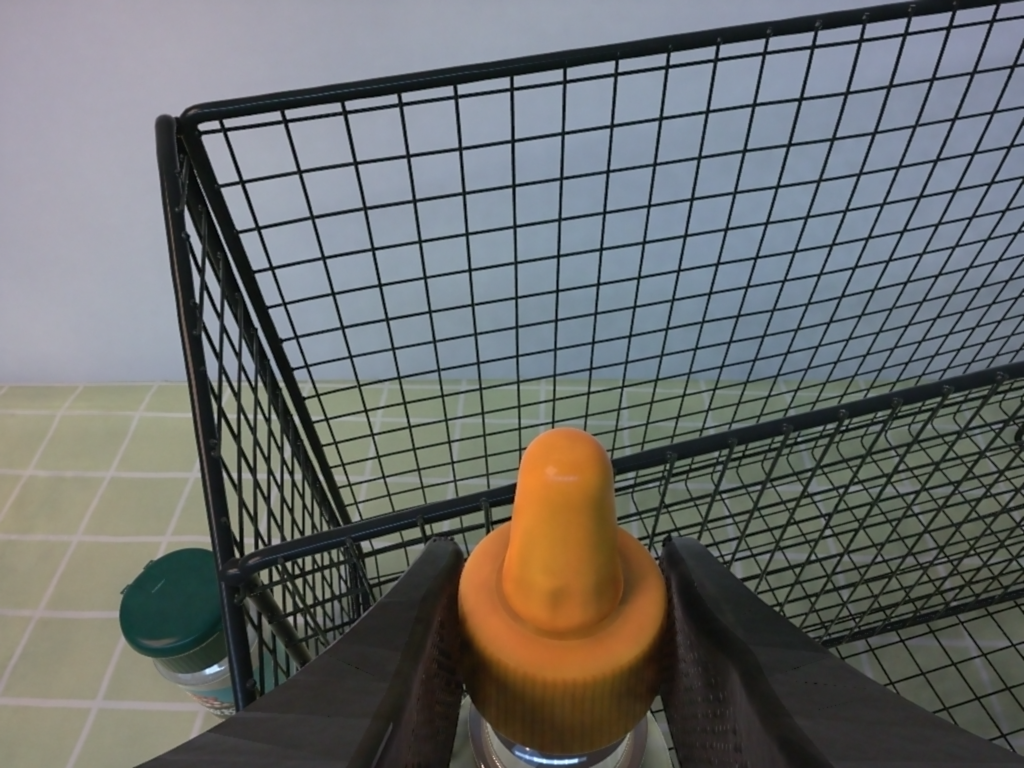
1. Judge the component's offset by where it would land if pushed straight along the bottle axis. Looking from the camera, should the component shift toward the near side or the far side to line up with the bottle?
Near side

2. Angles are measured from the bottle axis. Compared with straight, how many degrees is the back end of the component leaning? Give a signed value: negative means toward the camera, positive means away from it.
+13°

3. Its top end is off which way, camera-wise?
Away from the camera.

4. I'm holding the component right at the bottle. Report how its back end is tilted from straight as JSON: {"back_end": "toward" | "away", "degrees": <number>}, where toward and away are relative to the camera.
{"back_end": "away", "degrees": 13}
